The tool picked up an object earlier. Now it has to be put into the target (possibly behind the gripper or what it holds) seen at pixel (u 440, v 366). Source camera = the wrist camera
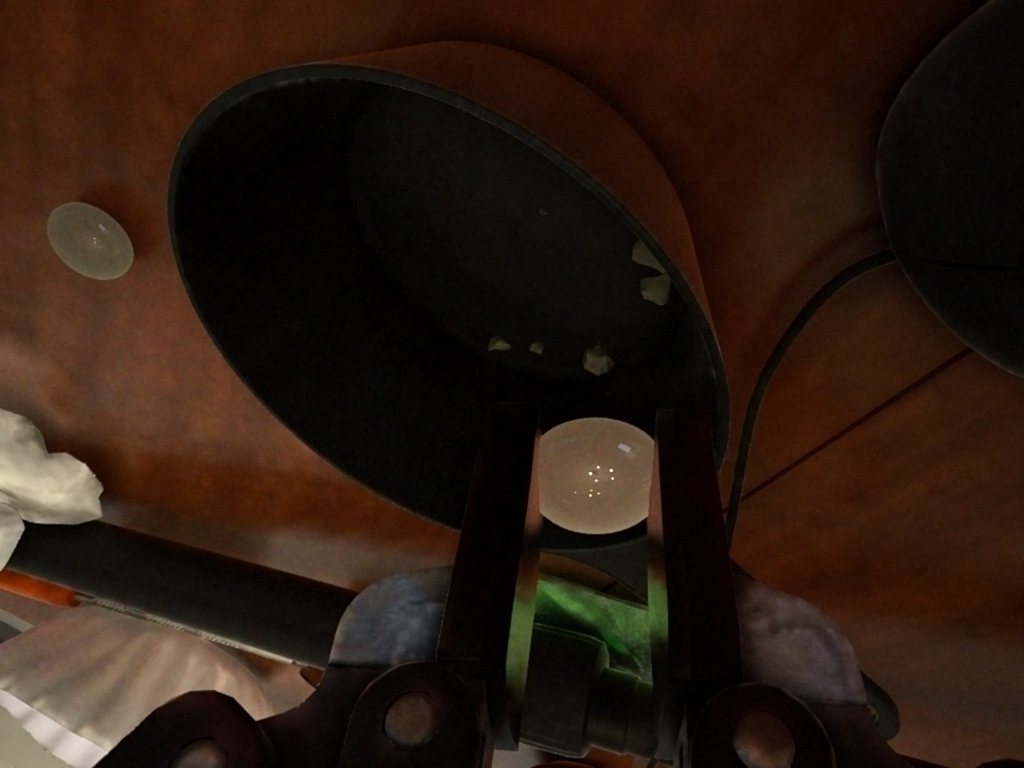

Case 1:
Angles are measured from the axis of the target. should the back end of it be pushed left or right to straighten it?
left
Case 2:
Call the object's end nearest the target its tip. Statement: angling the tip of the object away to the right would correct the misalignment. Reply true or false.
true
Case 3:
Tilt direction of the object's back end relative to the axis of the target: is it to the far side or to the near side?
Near side
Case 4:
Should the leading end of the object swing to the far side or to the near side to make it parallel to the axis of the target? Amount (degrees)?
Near side, 5°
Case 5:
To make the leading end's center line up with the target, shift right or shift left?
Left
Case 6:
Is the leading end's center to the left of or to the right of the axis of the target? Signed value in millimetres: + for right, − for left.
26.3
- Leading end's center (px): [595, 454]
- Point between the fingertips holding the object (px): [595, 456]
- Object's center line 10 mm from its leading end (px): [594, 510]
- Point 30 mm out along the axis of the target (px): [351, 521]
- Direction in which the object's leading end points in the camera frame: [0.10, -0.67, 0.74]
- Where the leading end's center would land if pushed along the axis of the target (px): [605, 424]
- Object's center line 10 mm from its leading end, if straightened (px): [578, 508]
